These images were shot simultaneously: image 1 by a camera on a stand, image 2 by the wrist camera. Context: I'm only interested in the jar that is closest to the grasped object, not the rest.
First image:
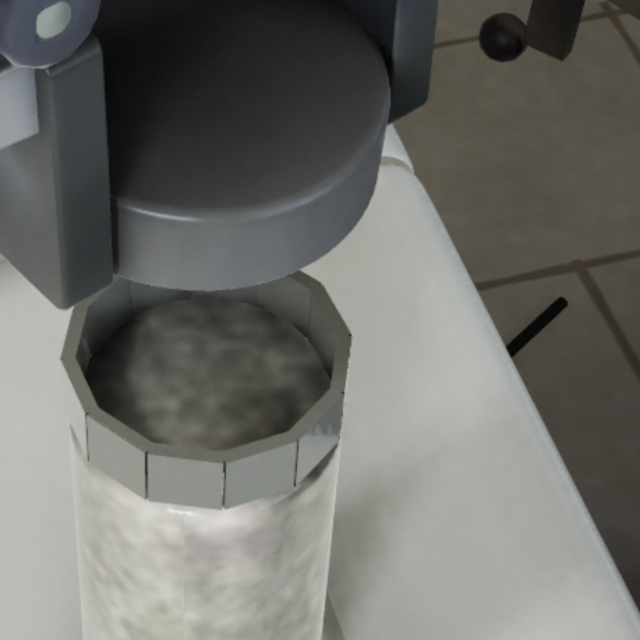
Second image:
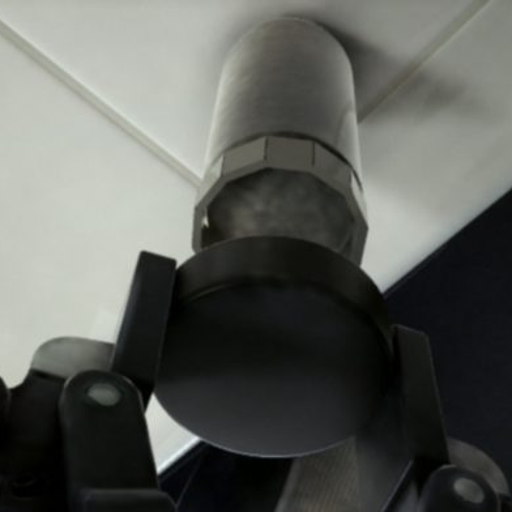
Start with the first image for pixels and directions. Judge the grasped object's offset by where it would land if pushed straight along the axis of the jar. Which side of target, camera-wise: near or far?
Far.

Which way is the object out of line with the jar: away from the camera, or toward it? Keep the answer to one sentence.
It is out of line away from the camera.

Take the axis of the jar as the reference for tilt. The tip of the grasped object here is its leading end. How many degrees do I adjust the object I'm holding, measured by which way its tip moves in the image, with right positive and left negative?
3°

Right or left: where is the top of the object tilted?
right

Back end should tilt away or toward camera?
away

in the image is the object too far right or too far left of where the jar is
too far left

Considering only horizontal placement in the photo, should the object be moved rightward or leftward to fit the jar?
It should be moved rightward.
